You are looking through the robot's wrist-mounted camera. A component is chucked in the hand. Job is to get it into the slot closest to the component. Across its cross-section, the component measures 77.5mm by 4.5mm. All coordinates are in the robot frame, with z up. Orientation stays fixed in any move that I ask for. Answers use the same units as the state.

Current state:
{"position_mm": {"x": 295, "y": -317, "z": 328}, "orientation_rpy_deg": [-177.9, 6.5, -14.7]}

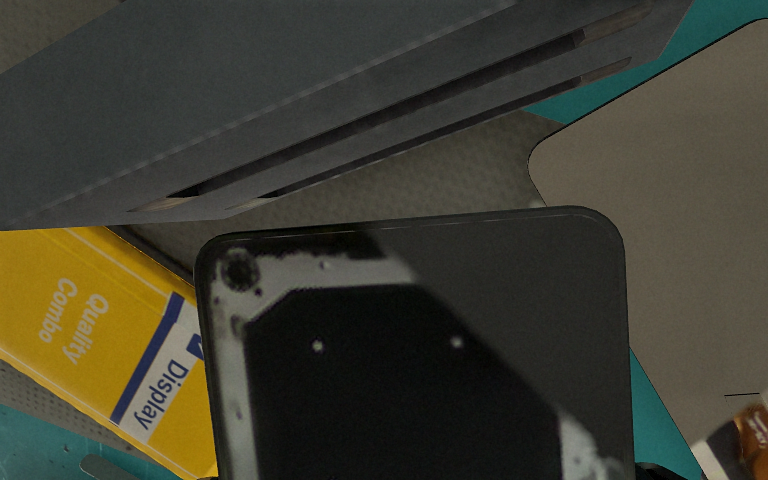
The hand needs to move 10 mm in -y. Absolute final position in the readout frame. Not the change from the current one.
{"x": 295, "y": -327, "z": 328}
